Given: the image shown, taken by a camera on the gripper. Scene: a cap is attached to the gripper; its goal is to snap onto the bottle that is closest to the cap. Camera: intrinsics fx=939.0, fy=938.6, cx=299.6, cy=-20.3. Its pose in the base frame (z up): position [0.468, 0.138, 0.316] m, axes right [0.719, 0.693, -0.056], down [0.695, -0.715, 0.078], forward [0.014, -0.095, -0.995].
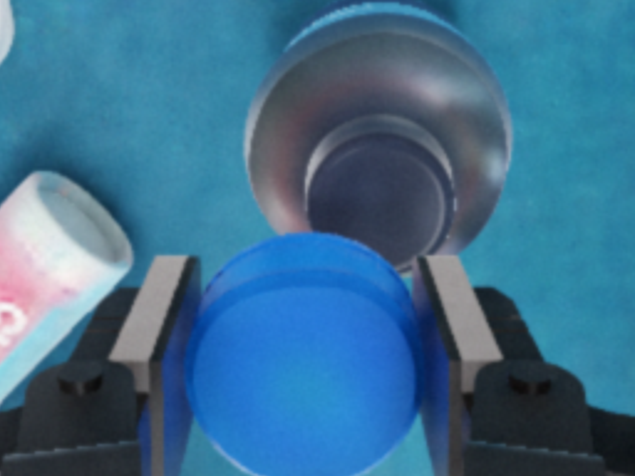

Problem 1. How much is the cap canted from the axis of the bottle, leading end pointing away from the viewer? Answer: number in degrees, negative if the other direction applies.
0
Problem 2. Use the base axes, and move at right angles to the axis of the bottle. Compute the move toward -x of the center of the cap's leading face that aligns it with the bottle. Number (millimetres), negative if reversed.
-2.0
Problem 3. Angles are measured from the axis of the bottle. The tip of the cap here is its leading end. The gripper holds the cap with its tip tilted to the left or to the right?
The tip is tilted to the left.
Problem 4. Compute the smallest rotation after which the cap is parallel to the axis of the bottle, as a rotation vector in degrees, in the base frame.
[2, -3, 0]
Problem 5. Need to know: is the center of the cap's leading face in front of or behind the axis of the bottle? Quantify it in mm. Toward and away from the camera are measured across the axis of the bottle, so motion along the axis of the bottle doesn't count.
behind, 10.1 mm
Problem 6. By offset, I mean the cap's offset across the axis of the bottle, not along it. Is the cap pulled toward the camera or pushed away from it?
pushed
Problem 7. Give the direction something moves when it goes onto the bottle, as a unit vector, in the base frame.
[0.00, 0.00, -1.00]
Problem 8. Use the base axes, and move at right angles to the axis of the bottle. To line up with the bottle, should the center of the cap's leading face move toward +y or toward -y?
+y
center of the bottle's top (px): [381, 208]
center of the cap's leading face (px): [306, 333]
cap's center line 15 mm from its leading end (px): [307, 383]
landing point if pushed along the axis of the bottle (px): [314, 260]
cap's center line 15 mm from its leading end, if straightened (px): [300, 382]
